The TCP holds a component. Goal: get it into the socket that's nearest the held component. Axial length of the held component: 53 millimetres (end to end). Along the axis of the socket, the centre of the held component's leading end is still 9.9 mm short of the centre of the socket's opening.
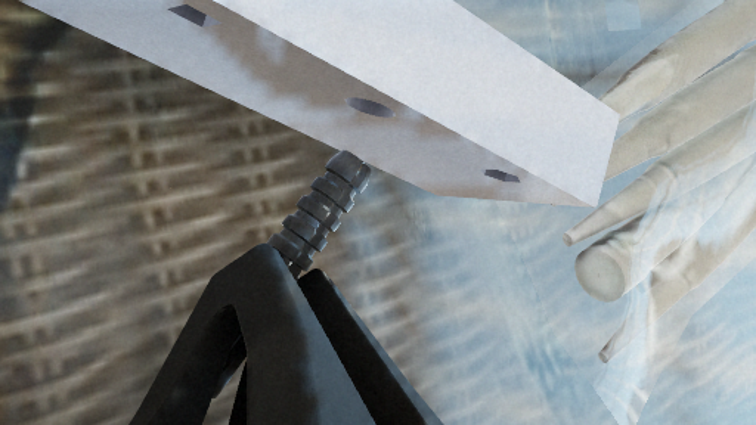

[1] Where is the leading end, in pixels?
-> (358, 159)
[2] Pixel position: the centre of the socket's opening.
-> (370, 107)
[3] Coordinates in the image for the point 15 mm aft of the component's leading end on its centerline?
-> (313, 221)
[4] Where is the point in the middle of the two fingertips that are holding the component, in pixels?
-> (269, 275)
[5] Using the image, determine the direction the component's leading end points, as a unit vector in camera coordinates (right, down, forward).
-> [0.58, -0.80, 0.14]
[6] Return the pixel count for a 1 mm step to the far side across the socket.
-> 1.3
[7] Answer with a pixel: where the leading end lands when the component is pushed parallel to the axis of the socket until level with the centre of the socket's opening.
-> (372, 112)
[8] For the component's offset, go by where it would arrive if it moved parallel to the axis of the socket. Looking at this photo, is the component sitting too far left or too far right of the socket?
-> It's sitting too far right.
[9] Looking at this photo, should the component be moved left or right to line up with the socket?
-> It should be moved left.
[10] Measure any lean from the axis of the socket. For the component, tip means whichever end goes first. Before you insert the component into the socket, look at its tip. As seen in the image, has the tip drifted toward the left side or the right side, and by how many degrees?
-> The right side, 19.3 degrees
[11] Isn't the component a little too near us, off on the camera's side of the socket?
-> No
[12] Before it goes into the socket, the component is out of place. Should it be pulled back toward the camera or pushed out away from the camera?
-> Pulled back
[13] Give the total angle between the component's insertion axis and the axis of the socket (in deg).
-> 19.3
